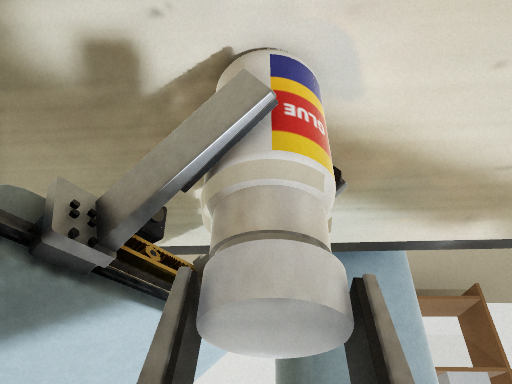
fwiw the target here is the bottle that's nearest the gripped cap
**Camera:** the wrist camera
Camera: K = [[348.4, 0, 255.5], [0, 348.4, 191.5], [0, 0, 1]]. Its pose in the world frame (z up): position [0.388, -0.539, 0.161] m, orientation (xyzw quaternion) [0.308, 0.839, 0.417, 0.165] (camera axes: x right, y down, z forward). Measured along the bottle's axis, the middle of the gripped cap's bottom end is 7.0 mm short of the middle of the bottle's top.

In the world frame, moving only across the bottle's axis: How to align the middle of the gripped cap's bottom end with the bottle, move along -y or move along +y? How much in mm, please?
-y, 1.6 mm

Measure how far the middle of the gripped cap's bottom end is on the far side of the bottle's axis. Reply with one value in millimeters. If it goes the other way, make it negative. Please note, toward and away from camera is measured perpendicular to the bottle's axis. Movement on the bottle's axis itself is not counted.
0.9

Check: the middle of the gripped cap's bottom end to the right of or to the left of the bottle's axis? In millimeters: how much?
Right, 1.4 mm

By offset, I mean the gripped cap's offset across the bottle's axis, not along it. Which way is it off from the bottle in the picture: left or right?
Right

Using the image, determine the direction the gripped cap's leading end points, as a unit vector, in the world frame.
[0.06, 0.08, -0.99]

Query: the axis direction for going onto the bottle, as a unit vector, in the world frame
[0.00, 0.00, -1.00]

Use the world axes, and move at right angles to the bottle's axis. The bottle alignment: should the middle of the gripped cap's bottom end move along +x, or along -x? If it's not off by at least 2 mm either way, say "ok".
ok

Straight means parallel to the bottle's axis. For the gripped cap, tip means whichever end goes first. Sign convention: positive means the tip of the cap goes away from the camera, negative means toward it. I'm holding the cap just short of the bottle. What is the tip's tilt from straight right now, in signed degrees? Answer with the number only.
6
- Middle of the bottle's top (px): [270, 261]
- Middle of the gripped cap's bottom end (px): [273, 280]
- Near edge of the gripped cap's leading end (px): [274, 239]
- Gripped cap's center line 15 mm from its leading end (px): [274, 319]
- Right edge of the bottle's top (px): [332, 261]
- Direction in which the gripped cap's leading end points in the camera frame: [0.03, -0.73, 0.68]
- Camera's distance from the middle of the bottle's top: 13.5 cm
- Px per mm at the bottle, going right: 2.6
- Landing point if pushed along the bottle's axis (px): [273, 262]
